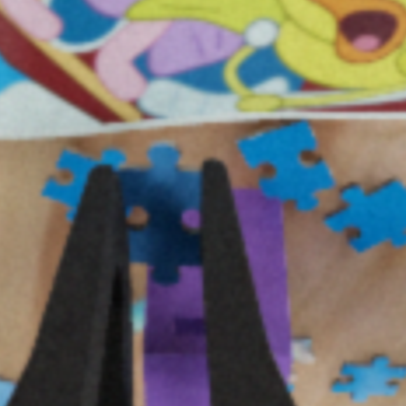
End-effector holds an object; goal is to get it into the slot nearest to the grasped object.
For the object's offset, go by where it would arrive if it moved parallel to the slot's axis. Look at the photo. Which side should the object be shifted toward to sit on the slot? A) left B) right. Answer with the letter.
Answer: B

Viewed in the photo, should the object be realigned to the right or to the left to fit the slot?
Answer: Right

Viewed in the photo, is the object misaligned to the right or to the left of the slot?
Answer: Left

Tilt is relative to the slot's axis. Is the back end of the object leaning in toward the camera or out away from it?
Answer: away

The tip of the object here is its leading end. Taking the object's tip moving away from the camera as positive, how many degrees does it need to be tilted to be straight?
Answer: 8.5°

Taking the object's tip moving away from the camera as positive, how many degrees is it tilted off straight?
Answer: -8.5°
